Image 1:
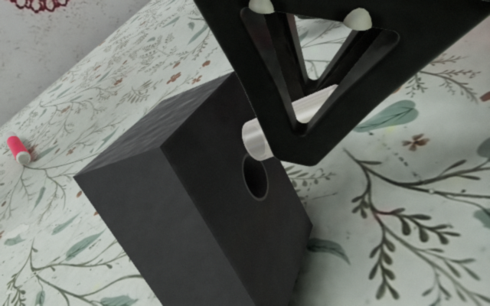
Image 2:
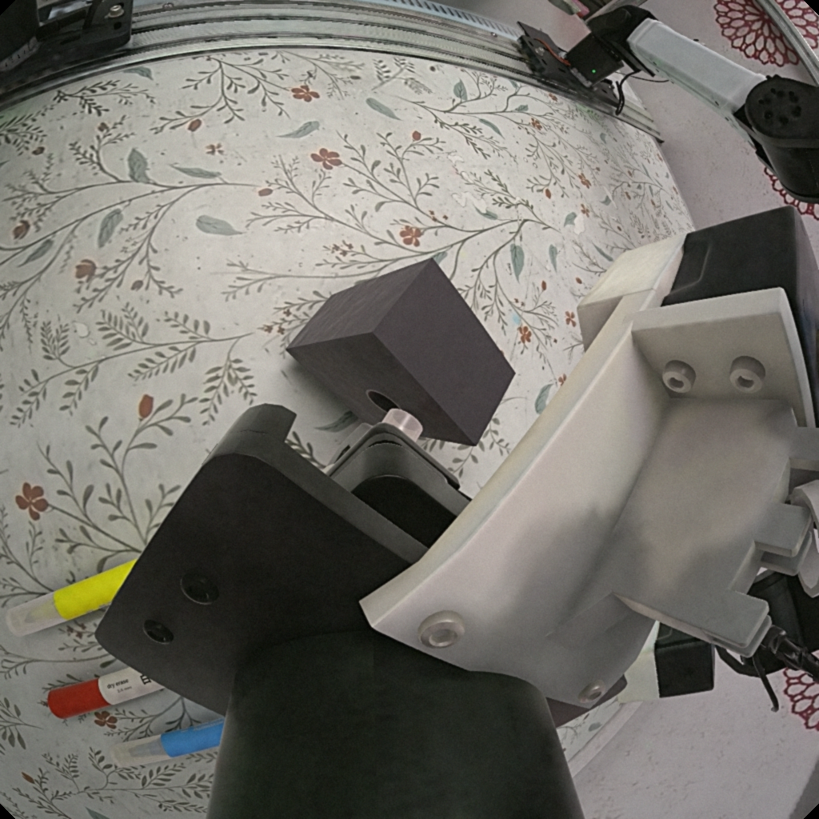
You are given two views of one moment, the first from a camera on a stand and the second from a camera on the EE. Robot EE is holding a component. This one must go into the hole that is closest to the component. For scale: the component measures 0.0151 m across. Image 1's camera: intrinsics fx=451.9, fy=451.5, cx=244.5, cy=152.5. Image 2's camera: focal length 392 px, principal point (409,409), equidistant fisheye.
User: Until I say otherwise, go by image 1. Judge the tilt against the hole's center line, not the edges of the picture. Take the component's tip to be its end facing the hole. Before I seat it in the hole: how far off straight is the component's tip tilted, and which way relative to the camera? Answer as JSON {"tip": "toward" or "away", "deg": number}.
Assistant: {"tip": "away", "deg": 5}
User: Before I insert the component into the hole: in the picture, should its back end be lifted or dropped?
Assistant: Dropped
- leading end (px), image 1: (254,141)
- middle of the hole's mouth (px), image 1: (255,176)
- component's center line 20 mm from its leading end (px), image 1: (300,122)
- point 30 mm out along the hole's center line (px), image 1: (331,155)
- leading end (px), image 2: (405,420)
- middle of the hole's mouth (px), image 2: (384,403)
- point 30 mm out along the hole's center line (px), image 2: (343,463)
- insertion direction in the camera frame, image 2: [0.52, -0.79, 0.33]
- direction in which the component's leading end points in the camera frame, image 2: [0.49, -0.76, 0.43]
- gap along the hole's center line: 3.0 mm
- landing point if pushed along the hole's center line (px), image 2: (409,414)
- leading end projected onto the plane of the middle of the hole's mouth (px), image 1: (247,143)
